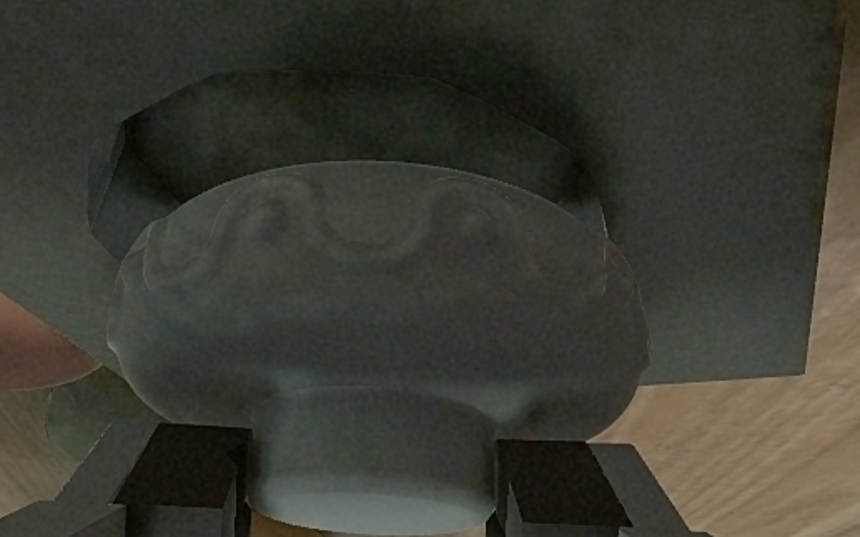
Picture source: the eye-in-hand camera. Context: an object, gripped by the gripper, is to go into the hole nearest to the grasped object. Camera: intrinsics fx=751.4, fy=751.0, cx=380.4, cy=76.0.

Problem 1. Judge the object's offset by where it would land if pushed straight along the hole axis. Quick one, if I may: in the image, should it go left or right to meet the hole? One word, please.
left
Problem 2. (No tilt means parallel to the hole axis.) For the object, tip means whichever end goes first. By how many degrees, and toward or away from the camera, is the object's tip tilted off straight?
3.6 degrees, toward the camera.
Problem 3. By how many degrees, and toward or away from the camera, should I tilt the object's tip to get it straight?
3.6 degrees, away from the camera.
